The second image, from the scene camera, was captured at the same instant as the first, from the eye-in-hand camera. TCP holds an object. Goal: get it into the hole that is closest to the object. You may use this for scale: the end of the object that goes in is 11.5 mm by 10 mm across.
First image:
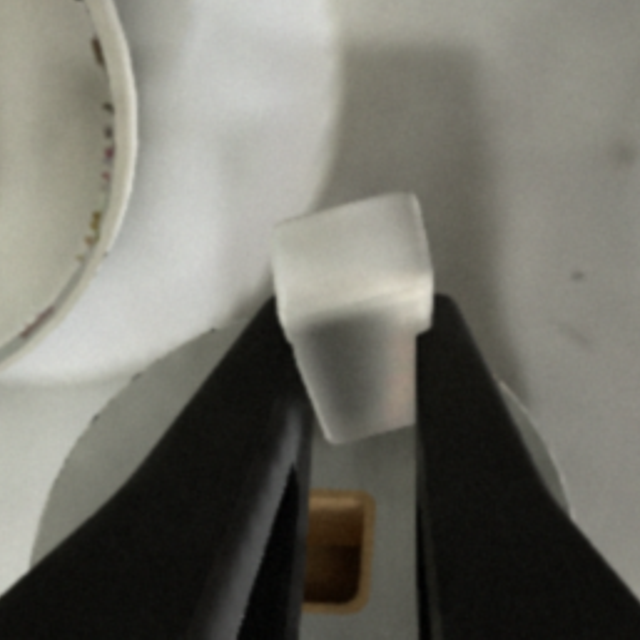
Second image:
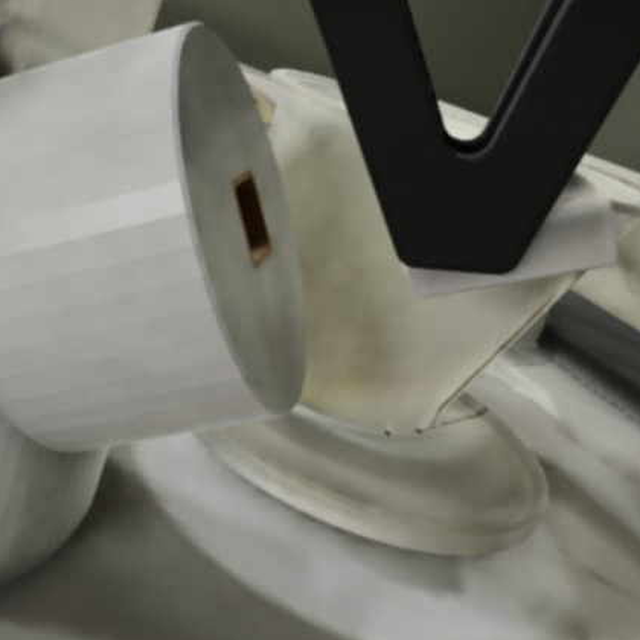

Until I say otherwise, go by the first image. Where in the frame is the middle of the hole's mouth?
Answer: [302, 549]
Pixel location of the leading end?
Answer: [366, 396]
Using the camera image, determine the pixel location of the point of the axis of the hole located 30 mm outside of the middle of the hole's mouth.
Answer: [264, 439]
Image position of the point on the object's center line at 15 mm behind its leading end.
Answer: [354, 321]
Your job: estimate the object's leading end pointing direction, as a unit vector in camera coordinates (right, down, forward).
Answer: [0.06, 0.57, 0.82]
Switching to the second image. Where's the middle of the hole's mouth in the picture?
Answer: [253, 217]
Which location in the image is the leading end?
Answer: [397, 255]
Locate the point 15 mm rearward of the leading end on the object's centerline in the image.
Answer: [508, 231]
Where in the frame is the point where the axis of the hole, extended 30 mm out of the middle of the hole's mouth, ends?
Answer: [453, 171]
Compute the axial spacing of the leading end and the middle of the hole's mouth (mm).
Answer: 20.3
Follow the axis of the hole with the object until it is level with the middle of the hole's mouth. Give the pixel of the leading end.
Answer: [257, 285]
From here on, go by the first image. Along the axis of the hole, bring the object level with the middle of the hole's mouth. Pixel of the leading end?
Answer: [378, 473]
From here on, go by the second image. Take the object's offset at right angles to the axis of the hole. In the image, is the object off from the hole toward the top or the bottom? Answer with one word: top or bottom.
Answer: bottom
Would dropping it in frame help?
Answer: No
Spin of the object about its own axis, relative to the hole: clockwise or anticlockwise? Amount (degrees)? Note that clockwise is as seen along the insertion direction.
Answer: 12.7° anticlockwise
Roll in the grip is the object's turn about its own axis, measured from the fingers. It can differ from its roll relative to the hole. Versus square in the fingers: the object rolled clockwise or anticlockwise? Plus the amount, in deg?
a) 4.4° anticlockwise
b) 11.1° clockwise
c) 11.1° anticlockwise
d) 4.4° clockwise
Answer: c
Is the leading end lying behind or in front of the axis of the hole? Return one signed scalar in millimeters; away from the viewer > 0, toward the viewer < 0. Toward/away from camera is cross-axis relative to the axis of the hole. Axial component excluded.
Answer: -6.2
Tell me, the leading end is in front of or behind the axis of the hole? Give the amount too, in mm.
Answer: 6.2 mm in front
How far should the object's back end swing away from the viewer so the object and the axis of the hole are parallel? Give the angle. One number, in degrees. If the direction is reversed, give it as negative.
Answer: -0.4
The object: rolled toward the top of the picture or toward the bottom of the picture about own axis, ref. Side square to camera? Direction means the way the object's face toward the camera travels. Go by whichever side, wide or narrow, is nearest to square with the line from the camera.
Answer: Down
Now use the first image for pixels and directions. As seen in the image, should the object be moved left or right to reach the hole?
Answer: Left
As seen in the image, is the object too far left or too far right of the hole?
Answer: Too far right
